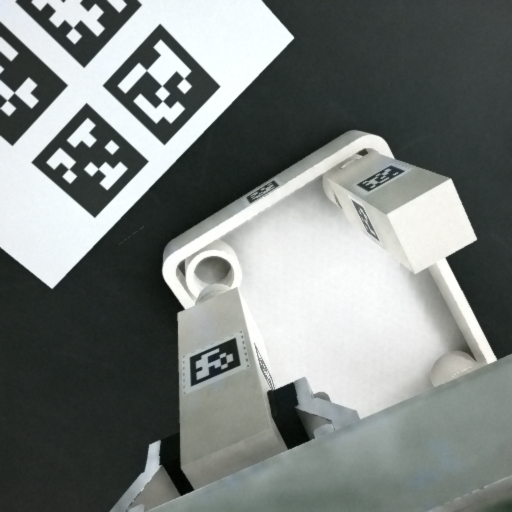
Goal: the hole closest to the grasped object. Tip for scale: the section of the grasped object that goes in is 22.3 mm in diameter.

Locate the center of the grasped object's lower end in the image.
(216, 300)

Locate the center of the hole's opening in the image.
(213, 276)

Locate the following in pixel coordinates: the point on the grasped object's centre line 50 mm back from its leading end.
(225, 353)

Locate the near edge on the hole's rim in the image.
(209, 256)

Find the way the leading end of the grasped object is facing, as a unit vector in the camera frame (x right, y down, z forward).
[-0.13, -0.38, 0.92]

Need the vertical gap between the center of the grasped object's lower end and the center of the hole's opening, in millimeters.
47.0 mm

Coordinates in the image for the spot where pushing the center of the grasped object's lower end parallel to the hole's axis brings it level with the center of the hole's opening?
(211, 272)

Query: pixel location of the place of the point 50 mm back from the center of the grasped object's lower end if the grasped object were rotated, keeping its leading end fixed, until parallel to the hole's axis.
(224, 342)

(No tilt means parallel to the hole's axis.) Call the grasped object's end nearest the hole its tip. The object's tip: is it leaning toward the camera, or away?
toward

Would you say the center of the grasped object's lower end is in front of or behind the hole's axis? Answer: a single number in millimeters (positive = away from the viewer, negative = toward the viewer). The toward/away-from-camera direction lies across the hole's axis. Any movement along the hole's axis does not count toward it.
-2.7

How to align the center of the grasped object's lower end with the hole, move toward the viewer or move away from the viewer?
away
